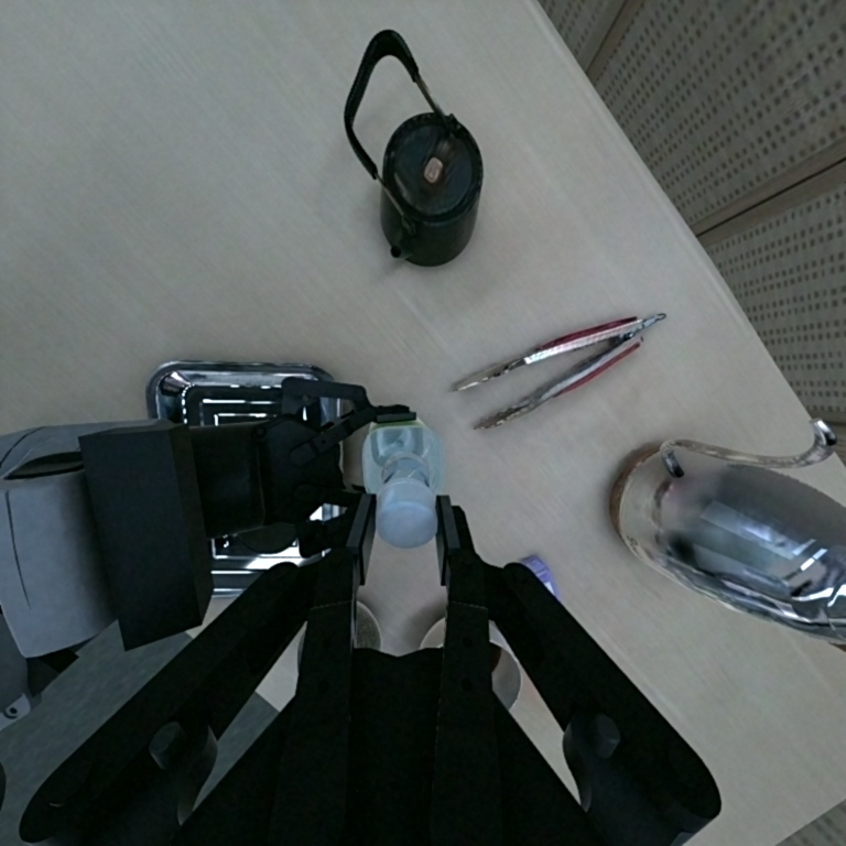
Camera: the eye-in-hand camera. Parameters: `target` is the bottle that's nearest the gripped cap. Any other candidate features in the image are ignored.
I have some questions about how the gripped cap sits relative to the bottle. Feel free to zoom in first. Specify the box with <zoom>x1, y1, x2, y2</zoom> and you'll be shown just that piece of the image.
<zoom>340, 440, 460, 560</zoom>
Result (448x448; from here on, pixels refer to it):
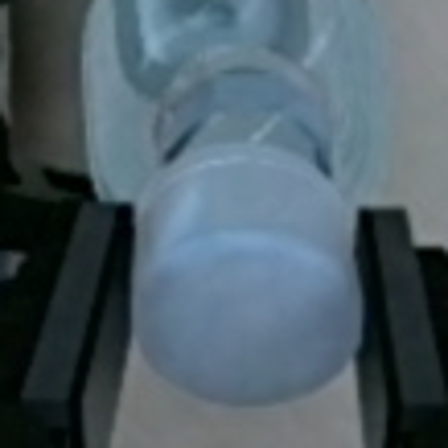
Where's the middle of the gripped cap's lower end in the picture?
(241, 227)
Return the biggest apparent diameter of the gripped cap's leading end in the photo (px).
212 px
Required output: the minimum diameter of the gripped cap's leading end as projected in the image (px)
164 px
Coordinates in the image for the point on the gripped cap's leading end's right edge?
(347, 229)
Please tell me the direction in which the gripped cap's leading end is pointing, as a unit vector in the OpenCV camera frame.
[-0.02, -0.43, 0.90]
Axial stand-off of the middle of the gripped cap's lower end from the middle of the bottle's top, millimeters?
5.7 mm
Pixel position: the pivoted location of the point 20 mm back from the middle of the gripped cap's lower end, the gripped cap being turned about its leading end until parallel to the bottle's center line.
(238, 292)
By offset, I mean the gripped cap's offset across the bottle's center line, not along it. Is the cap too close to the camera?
No.
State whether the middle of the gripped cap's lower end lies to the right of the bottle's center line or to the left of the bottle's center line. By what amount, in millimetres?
Left, 0.8 mm
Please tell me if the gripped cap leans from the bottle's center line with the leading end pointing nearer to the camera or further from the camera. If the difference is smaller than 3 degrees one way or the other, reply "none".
Nearer
